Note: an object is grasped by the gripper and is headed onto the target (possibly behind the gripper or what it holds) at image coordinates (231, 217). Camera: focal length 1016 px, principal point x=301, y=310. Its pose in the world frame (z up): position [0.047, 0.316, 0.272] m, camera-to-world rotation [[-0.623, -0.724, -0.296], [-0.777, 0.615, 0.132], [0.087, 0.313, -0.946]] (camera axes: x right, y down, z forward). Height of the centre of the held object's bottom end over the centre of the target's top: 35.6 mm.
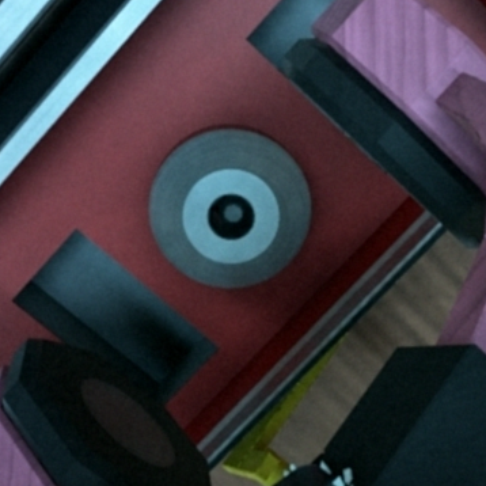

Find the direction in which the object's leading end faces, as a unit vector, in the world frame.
[0.08, 0.03, -1.00]
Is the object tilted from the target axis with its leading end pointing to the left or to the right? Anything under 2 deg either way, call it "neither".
left
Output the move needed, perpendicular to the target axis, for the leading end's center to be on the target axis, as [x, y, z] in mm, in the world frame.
[-0.1, 0.2, 0.0]
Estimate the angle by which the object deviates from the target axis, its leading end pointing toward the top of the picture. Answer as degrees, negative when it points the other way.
2
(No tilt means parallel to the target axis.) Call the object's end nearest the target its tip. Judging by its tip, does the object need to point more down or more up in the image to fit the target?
down
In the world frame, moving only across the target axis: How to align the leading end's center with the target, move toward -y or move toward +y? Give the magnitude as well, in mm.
0 mm
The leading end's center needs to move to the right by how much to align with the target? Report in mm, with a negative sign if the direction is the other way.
0
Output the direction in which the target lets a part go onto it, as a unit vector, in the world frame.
[0.00, 0.00, -1.00]
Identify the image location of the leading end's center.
x=235, y=257
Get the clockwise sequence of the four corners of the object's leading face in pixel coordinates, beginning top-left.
x=391, y=9, x=466, y=88, x=97, y=477, x=14, y=418
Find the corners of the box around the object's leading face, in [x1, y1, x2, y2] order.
[14, 9, 466, 477]
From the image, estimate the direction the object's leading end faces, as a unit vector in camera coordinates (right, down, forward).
[-0.16, -0.35, 0.92]
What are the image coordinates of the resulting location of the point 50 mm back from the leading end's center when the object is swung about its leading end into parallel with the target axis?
x=244, y=345
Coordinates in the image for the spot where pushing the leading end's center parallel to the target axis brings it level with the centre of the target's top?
x=231, y=216
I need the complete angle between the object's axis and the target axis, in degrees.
5 deg
